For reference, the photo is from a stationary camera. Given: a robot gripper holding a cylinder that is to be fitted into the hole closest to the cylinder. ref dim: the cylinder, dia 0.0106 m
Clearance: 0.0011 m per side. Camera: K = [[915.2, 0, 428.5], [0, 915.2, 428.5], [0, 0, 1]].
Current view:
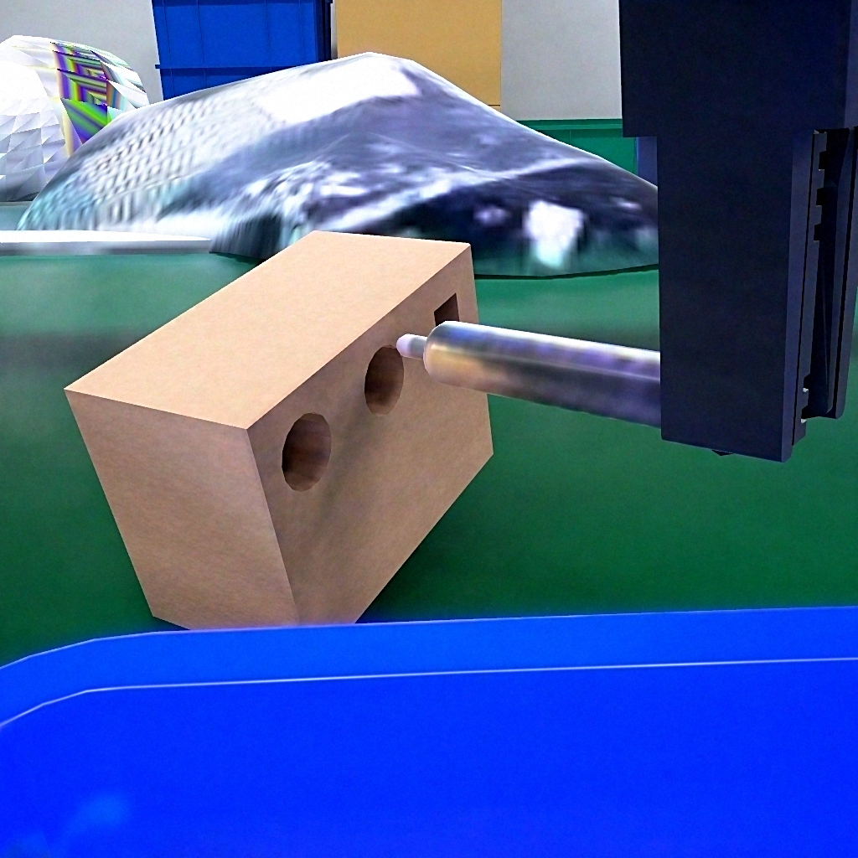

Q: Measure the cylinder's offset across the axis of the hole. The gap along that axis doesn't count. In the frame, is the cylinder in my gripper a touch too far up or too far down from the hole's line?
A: up
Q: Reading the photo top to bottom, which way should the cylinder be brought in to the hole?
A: Toward the bottom
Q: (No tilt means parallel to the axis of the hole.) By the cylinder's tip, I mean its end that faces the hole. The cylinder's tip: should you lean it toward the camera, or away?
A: toward
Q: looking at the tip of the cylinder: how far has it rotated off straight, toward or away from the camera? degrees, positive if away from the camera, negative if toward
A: +10°
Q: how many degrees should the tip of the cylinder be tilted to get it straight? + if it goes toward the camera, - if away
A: +10°
